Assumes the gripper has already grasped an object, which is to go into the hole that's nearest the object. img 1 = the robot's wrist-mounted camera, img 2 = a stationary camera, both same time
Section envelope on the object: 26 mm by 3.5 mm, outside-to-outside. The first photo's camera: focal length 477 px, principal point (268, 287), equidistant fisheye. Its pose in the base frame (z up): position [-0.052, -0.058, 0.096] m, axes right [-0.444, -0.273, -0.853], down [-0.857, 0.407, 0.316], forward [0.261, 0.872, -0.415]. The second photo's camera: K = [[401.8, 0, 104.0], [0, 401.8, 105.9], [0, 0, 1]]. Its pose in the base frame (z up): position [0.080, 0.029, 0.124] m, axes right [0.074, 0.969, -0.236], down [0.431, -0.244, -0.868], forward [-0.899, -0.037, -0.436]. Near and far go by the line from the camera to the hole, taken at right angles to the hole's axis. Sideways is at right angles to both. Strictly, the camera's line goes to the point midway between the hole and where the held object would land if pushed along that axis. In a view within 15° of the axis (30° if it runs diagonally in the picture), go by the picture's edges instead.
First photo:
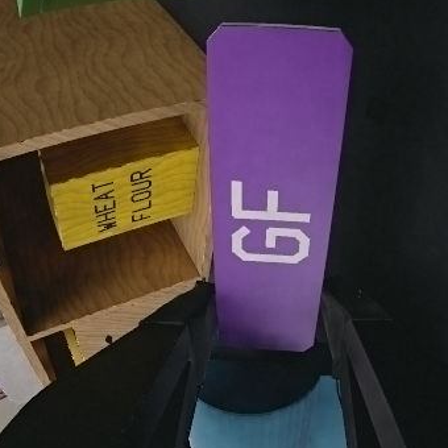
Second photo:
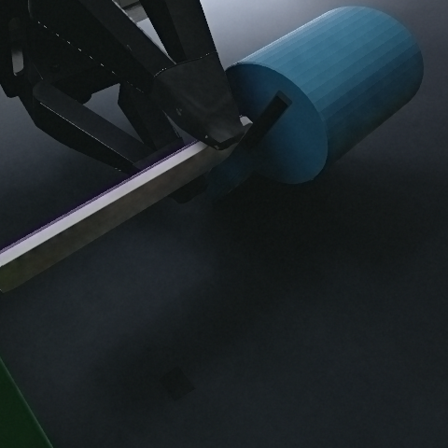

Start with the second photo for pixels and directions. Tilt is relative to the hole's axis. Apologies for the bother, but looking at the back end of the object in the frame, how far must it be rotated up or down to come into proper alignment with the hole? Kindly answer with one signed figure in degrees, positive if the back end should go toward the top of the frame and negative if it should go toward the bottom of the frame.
-3°
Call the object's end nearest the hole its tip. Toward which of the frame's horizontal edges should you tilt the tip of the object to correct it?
Toward the top edge
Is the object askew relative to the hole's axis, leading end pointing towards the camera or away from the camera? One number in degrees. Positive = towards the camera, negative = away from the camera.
1
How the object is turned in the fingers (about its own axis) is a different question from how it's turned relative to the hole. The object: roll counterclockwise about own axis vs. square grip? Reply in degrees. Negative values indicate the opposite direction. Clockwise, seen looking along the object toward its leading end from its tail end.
-1
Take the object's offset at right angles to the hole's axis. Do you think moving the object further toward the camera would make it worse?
No
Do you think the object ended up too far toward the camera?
No
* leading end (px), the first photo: (265, 345)
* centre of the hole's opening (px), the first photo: (249, 354)
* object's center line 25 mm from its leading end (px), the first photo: (269, 277)
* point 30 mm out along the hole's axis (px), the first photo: (249, 273)
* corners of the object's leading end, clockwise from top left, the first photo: (224, 338), (308, 343), (308, 352), (223, 347)
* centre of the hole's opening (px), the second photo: (262, 125)
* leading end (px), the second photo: (236, 136)
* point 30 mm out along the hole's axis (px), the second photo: (195, 170)
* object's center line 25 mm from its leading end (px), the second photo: (177, 171)
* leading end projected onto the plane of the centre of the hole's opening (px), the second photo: (251, 127)
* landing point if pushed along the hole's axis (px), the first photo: (265, 362)
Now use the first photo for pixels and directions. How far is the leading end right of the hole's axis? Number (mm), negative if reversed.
4.7
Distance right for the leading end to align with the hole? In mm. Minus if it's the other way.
-4.7
